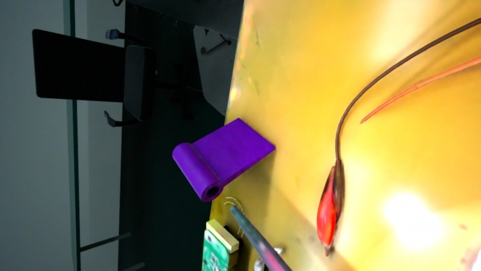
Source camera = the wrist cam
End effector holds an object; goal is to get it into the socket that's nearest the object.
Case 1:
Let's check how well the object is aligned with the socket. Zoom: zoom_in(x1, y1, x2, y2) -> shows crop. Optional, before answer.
zoom_in(180, 160, 280, 260)
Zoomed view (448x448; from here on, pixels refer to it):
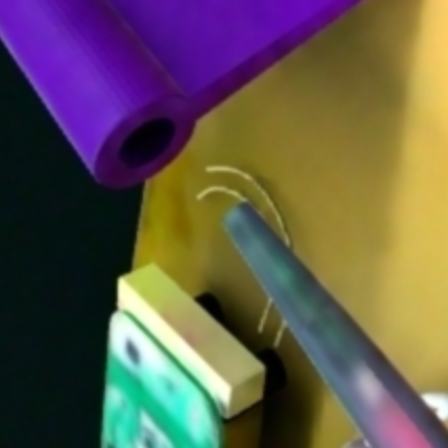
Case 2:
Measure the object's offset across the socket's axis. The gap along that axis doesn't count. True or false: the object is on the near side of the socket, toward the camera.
True
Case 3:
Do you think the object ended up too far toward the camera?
Yes
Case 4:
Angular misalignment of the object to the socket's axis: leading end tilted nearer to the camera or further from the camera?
Nearer
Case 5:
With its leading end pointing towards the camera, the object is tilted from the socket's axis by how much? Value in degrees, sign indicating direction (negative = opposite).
7
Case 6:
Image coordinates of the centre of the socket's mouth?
(147, 143)
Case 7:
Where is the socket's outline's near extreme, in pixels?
(135, 129)
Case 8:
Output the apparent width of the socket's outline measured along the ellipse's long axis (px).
67 px
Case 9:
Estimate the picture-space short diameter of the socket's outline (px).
35 px
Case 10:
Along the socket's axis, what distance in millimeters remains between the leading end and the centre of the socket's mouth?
20.6 mm
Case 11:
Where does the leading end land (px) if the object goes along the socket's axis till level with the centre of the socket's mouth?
(165, 122)
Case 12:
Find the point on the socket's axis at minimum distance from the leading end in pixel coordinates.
(215, 235)
